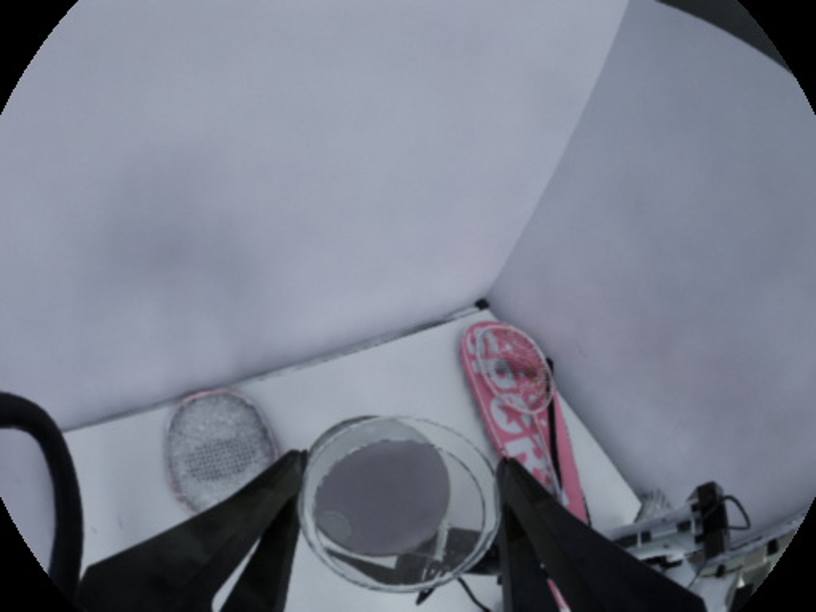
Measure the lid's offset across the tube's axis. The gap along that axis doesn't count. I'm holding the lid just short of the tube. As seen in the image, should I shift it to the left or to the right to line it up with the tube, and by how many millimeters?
To the left, 4 mm

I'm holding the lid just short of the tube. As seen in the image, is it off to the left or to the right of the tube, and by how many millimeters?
To the right, 4 mm

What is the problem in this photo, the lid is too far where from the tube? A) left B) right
B

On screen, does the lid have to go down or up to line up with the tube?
Up

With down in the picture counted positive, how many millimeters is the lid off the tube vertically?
13 mm

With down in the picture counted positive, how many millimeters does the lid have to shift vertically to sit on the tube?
-13 mm

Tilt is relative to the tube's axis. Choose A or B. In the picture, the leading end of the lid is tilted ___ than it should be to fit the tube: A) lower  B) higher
A

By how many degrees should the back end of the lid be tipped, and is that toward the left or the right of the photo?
14°, toward the right.
